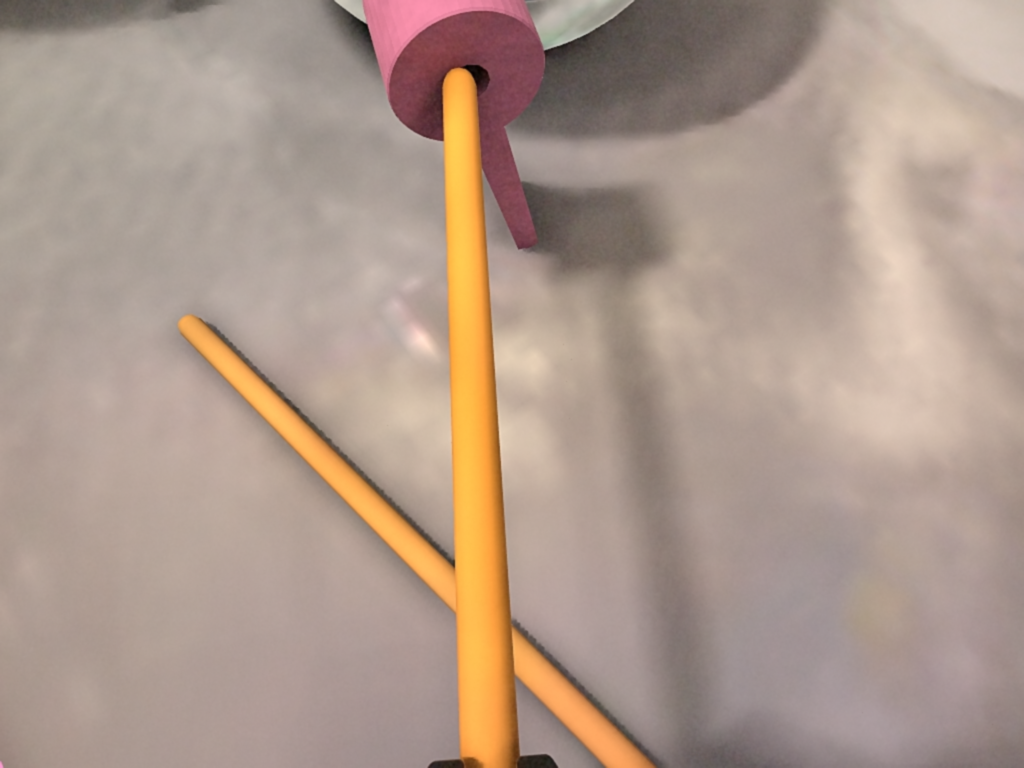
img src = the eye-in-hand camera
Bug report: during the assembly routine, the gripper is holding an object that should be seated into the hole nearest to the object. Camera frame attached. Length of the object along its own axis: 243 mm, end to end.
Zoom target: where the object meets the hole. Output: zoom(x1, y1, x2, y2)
zoom(380, 0, 590, 210)
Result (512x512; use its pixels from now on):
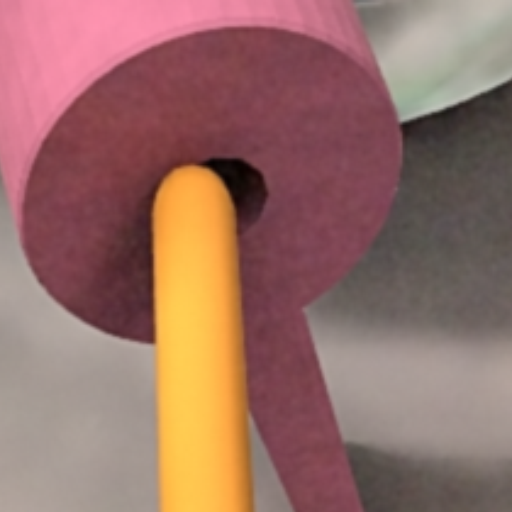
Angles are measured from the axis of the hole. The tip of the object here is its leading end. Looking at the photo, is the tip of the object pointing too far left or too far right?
It's pointing too far right.
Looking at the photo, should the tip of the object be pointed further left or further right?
It should be pointed further left.
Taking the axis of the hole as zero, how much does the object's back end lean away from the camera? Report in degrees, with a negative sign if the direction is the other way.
-5
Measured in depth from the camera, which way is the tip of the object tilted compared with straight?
Away from the camera
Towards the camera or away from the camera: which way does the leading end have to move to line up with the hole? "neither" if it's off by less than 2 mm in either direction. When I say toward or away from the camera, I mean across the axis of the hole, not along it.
Away
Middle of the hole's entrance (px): [215, 202]
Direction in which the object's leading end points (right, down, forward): [-0.07, -0.92, 0.40]
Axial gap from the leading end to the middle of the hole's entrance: 1.7 mm
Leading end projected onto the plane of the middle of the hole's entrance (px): [187, 177]
